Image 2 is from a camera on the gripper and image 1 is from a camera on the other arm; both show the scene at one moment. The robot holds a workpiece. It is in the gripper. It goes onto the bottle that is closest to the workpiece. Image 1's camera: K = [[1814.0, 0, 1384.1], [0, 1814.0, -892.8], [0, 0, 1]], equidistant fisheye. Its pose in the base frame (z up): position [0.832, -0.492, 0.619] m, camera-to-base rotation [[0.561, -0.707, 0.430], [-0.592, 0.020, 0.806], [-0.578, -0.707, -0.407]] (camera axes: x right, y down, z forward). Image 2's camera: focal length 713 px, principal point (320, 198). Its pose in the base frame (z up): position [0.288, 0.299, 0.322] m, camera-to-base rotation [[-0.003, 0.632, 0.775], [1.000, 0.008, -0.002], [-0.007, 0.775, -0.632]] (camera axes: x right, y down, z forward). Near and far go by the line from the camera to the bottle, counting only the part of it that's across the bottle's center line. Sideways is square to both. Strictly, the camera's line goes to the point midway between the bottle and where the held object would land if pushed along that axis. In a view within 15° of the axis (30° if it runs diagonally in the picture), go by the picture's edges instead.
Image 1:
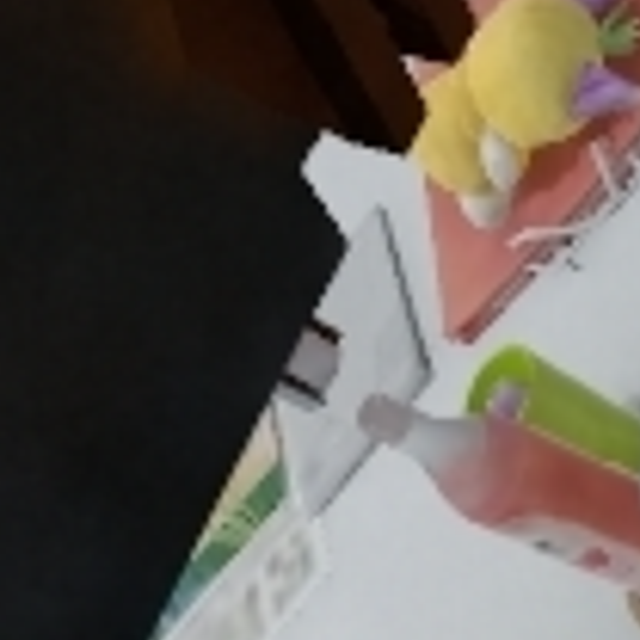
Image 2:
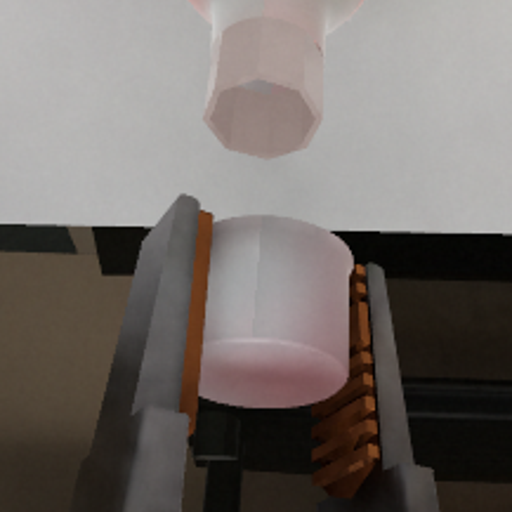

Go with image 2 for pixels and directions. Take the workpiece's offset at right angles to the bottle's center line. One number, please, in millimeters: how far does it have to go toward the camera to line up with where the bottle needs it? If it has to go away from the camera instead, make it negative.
+6.9 mm
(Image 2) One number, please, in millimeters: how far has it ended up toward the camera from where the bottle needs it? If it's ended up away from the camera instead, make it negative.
-6.9 mm
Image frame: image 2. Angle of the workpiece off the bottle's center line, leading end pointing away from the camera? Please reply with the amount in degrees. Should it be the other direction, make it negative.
-4
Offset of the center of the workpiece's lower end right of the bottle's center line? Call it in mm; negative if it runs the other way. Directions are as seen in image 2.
3.1
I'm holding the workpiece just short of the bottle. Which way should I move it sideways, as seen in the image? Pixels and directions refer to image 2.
Left.
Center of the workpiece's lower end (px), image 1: (322, 370)
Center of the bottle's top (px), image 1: (368, 410)
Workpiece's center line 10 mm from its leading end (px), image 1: (306, 360)
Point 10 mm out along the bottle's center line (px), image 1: (351, 401)
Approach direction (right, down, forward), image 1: [0.58, 0.71, 0.41]
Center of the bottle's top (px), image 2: (262, 119)
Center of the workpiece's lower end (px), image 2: (268, 263)
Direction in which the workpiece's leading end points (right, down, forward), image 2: [0.02, -0.81, 0.58]
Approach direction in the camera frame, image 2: [0.01, -0.77, 0.63]
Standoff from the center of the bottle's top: 30.4 mm
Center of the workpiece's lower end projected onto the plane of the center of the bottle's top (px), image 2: (275, 143)
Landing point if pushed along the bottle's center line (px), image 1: (375, 398)
